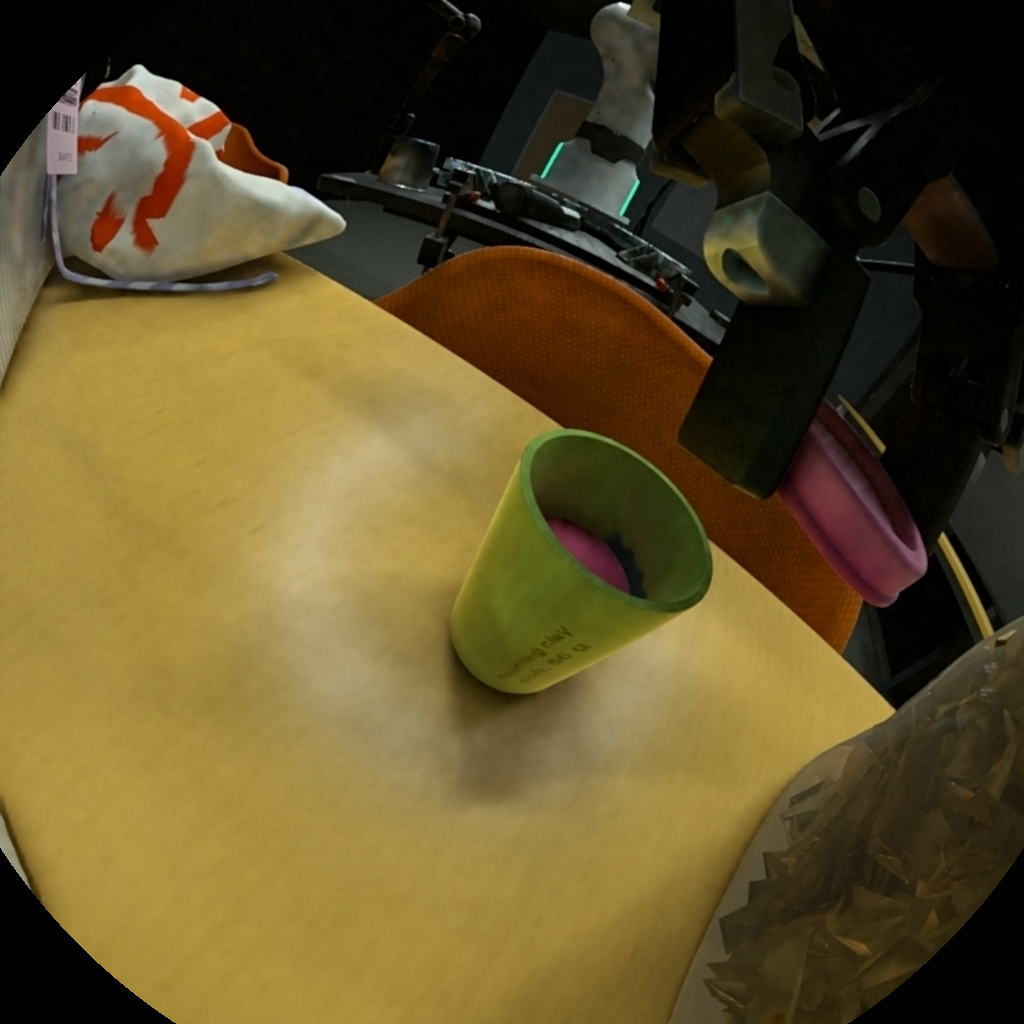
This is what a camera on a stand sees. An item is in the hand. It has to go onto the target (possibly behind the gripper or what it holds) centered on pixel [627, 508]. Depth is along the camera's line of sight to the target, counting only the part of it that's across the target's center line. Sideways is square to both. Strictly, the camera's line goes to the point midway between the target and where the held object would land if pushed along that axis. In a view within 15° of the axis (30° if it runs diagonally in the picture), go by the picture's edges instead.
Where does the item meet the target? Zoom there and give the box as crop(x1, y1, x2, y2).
crop(340, 320, 940, 920)
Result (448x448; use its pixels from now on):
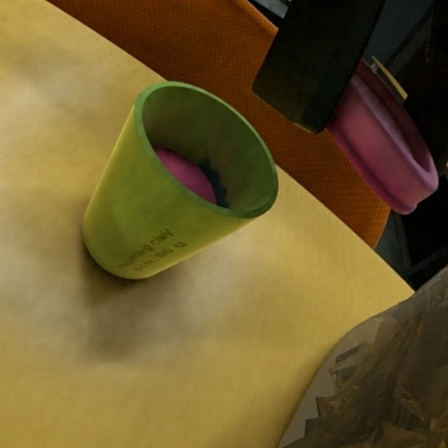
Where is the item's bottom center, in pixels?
[362, 127]
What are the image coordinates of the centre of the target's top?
[214, 140]
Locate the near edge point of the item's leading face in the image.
[350, 164]
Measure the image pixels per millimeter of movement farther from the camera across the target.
2.1
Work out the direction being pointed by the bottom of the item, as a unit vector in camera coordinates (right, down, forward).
[-0.38, 0.57, 0.73]
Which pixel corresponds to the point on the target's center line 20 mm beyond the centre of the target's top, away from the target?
[262, 83]
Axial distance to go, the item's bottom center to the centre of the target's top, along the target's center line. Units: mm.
26.5 mm
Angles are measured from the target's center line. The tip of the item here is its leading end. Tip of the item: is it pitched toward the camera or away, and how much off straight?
Away, 4°
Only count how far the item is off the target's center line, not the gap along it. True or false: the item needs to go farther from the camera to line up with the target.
False
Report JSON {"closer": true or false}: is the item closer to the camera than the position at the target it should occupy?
{"closer": false}
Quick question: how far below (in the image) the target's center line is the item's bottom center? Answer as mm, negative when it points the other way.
24.7
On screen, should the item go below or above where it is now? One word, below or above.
above
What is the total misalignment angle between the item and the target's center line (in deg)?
5°
